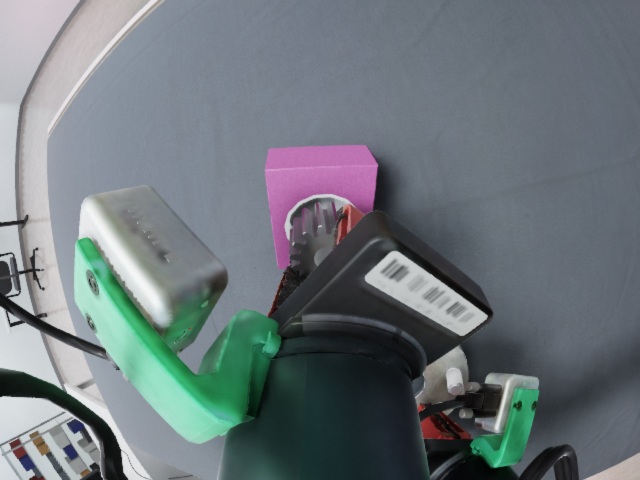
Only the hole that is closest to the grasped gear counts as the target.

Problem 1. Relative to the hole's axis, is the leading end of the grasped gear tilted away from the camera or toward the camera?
away
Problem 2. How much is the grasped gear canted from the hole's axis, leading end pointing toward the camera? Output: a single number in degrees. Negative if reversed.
-4
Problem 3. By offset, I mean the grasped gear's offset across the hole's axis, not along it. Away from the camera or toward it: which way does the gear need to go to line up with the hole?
away
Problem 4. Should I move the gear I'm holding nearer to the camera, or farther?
I should move it farther.
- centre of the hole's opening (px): (323, 227)
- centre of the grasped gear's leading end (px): (324, 231)
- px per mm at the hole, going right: 1.5
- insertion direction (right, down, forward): [-0.09, -0.64, 0.76]
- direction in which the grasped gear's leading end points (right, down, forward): [-0.07, -0.58, 0.81]
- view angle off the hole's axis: 38 degrees
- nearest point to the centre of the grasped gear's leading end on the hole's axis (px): (325, 239)
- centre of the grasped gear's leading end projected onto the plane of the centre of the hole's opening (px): (322, 219)
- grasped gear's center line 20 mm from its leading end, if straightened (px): (328, 254)
